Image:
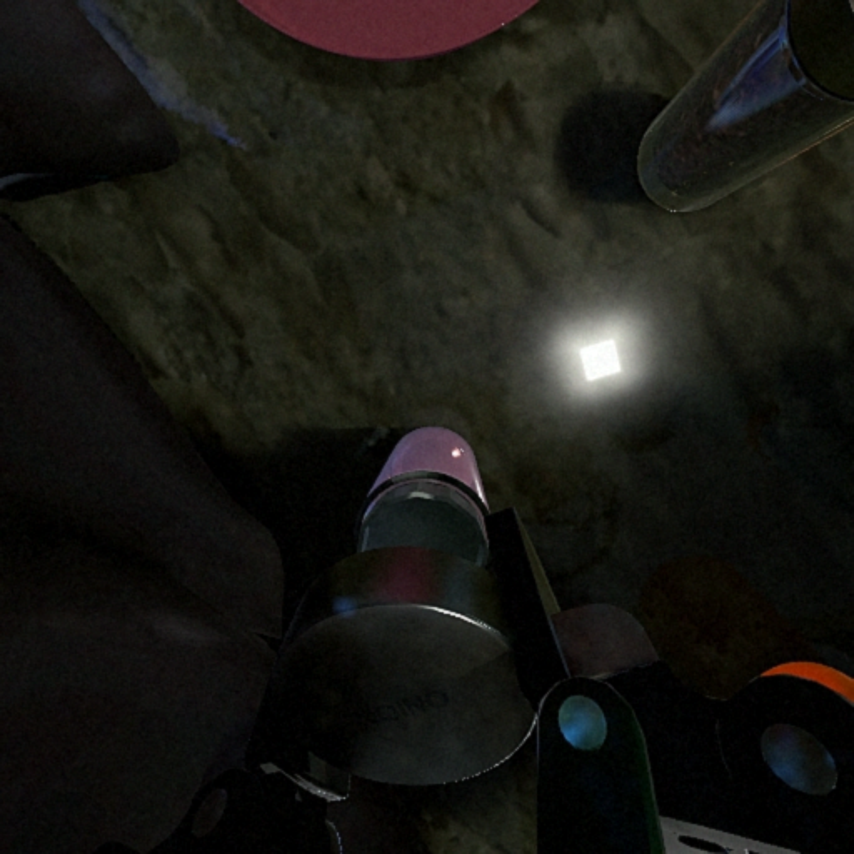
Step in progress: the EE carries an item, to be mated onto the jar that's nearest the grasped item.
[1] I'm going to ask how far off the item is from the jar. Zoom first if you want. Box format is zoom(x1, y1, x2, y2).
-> zoom(150, 374, 630, 854)
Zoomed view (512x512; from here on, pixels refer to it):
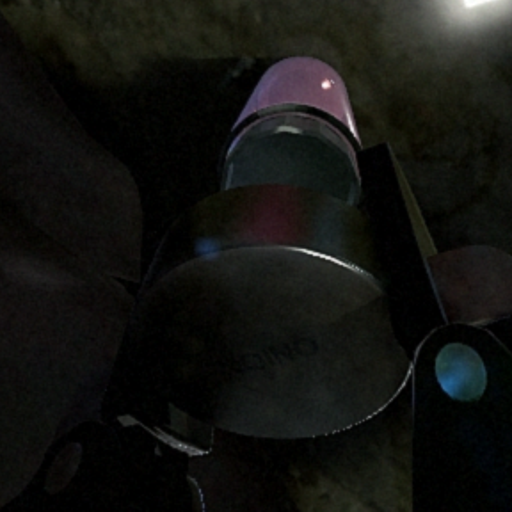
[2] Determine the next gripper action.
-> Swing the item's rear end 11° towards the camera, pivoting on its leading end. Move the item 2.4 mm away from the camera. Then push it straight on.
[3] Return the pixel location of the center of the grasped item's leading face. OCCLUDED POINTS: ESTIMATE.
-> (276, 282)
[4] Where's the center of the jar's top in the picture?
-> (289, 193)
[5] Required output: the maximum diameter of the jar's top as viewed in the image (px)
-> 141
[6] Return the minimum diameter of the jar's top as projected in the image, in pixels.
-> 130
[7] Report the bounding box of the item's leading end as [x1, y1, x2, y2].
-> [155, 183, 400, 364]
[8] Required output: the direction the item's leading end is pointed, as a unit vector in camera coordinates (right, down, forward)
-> [0.04, -0.37, 0.93]
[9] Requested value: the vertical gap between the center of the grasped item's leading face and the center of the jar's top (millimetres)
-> 36.6
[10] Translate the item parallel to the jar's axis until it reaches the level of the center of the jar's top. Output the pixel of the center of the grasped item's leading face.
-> (289, 185)
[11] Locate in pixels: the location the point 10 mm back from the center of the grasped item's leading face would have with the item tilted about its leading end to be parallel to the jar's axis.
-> (270, 327)
